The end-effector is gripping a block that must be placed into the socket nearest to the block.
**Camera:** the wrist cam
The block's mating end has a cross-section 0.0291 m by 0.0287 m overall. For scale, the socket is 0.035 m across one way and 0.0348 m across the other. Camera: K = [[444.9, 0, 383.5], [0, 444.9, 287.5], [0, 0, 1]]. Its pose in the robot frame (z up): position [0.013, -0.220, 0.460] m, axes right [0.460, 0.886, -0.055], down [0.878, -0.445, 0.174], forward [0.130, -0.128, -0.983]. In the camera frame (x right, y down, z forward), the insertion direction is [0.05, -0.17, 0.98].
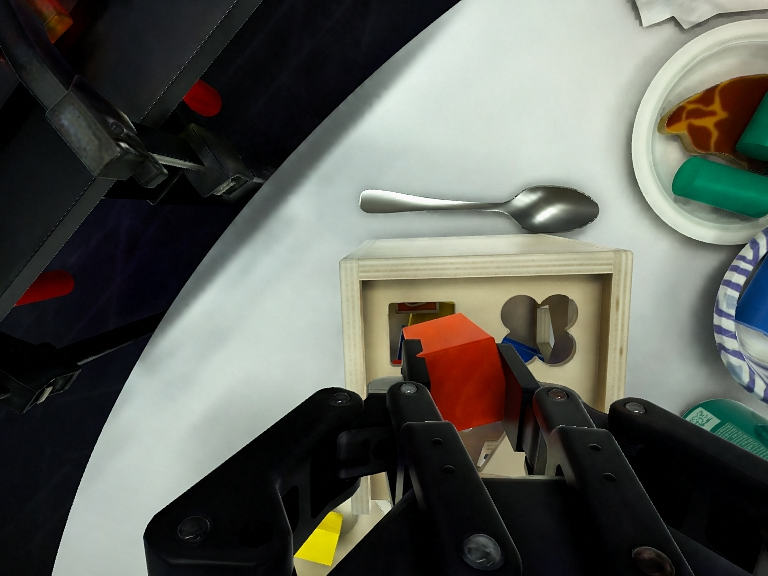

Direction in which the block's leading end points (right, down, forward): [0.00, -0.08, 1.00]
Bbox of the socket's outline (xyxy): [387, 301, 455, 366]
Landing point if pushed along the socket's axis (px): [436, 334]
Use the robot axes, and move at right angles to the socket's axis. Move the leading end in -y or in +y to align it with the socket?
-y
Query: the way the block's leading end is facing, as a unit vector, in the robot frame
[0.06, -0.09, -0.99]
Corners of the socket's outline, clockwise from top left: [387, 302], [455, 301], [455, 366], [390, 366]
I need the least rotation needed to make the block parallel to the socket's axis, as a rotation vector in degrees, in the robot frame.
[5, 3, 0]
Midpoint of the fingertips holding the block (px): [454, 363]
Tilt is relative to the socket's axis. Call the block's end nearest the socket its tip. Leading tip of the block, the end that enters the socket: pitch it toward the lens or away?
Toward the lens
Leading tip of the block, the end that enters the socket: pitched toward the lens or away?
Away
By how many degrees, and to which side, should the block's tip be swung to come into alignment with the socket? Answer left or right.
4.2 degrees, right
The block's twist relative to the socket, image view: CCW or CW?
CCW
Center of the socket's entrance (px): [422, 334]
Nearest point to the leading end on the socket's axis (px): [423, 349]
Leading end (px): [439, 349]
